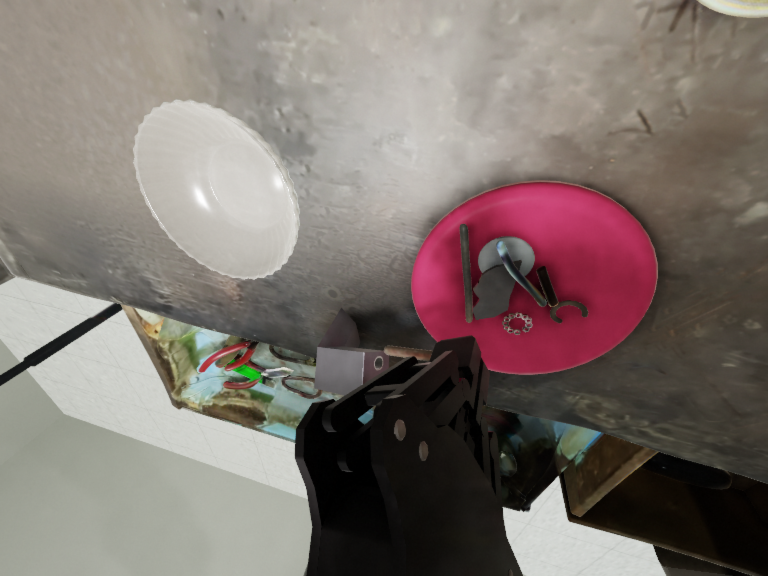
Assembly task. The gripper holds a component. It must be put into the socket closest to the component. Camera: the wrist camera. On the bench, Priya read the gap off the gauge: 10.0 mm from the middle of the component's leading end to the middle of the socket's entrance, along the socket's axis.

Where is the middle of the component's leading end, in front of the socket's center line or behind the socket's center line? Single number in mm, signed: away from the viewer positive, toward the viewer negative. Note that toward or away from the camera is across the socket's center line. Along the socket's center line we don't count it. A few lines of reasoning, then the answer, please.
Leading end at (385, 349), socket at (378, 363)
Gap along the axis ≈ 10.0 mm
Pushed straight in, it lands at (370, 348)
Its miss has a component of 9.7 px toward the viewer
Scale that way ≈ 1.11 px/mm
Offset = 9.7 / 1.11 = 8.7 mm
Final answer: -8.7
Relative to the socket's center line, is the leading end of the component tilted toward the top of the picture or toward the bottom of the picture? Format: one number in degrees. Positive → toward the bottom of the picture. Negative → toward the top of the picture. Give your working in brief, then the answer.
Leading end at (385, 349)
20 mm back along its center line: (414, 353)
If it were straight, that would be at (417, 353)
The difference has a component of 0.9 px toward the bottom of the picture
At about 2.08 px/mm, that's 0.9 / 2.08 = 0.4 mm
Its back end leans asin(0.4 / 20) = 1° that way, so its leading end points toward the top of the picture
Final answer: -1
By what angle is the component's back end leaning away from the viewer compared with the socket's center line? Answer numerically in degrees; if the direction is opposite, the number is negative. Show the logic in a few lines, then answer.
Leading end at (385, 349)
20 mm back along its center line: (414, 353)
If it were straight, that would be at (417, 353)
The difference has a component of 3.0 px toward the viewer
At about 1.07 px/mm, that's 3.0 / 1.07 = 2.8 mm
Its back end leans asin(2.8 / 20) = 8° that way, so its leading end points away from the viewer
Final answer: -8
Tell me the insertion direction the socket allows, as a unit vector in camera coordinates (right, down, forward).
[-0.79, 0.04, 0.61]
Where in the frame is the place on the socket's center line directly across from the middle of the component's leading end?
(393, 365)
